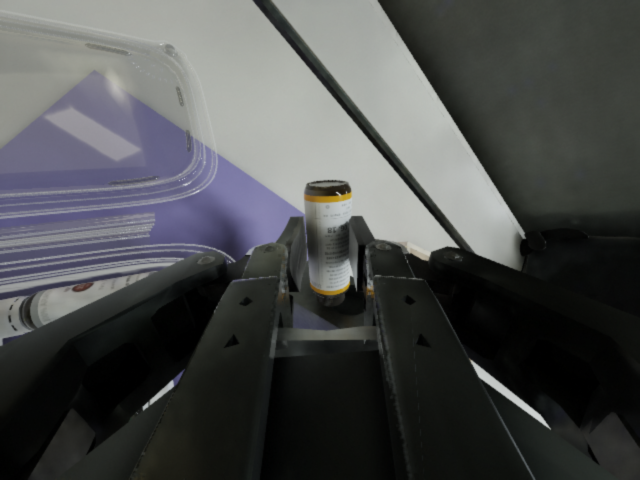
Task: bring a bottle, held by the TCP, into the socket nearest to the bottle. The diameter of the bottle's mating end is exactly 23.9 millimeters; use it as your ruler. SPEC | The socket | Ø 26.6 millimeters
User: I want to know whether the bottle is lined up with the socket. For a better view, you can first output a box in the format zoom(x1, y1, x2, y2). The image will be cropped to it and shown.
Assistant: zoom(230, 130, 430, 330)
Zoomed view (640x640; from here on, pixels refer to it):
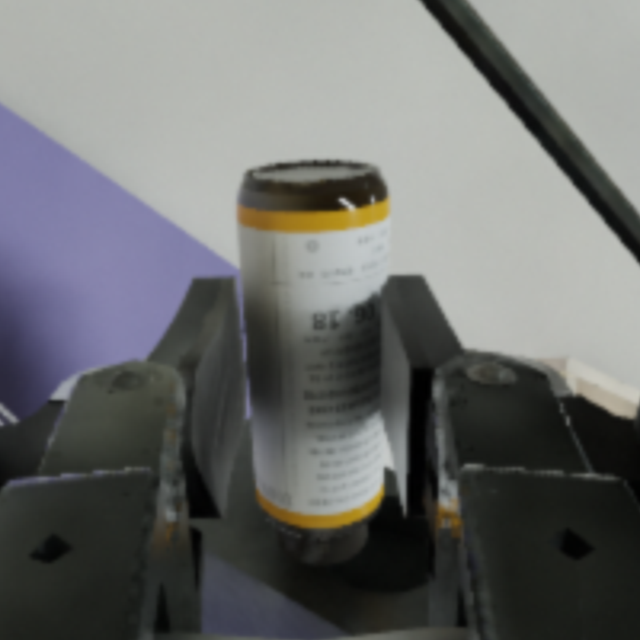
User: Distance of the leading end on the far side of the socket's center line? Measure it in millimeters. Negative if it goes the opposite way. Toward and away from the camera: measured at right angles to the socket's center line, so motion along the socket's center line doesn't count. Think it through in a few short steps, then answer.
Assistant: Leading end at (320, 532), socket at (380, 539)
Gap along the axis ≈ 3.0 mm
Pushed straight in, it lands at (320, 543)
Its miss has a component of 5.7 px nearer to the camera
Scale that way ≈ 3.71 px/mm
Offset = 5.7 / 3.71 = 1.5 mm
=> -1.5
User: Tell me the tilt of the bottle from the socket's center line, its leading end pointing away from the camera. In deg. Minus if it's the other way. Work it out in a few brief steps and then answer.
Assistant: If it were straight, the bottle would be seen about 45° from end-on
It's seen about 51° from end-on
Its tail end leans 51 - 45 = 6° further from the camera, so its leading end points nearer to the camera
=> -6
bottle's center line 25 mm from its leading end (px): (317, 422)
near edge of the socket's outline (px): (383, 593)
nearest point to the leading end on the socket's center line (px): (380, 528)
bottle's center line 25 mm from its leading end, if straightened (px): (317, 430)
